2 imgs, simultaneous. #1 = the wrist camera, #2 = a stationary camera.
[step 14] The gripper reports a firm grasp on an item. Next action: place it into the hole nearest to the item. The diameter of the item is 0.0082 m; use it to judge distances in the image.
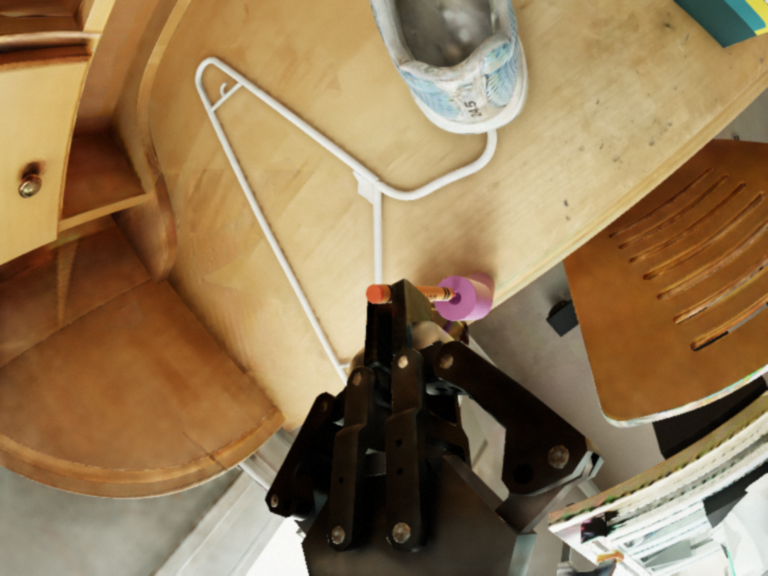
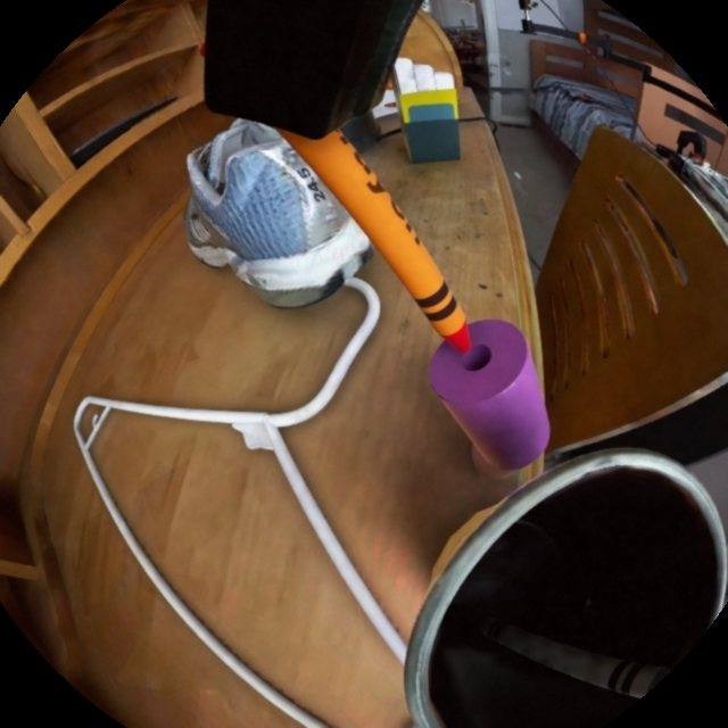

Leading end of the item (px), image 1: [453, 293]
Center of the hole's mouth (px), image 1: [454, 298]
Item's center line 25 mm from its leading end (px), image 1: [437, 293]
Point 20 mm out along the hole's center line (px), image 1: [443, 296]
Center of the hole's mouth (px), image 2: [476, 357]
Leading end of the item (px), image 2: [465, 349]
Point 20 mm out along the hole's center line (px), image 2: [445, 303]
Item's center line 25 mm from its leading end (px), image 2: [424, 281]
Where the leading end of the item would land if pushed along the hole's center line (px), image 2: [469, 354]
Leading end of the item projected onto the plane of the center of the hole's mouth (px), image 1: [454, 293]

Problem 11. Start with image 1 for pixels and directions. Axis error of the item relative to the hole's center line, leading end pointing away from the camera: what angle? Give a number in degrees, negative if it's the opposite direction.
-2

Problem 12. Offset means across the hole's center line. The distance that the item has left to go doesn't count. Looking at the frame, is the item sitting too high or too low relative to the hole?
Too high

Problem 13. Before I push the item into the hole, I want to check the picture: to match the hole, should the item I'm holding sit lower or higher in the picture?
lower

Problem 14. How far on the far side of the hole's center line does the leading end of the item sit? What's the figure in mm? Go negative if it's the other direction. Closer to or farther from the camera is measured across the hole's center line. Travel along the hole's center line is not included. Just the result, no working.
+0.4

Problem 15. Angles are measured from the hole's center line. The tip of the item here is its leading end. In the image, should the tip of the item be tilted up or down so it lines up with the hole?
down
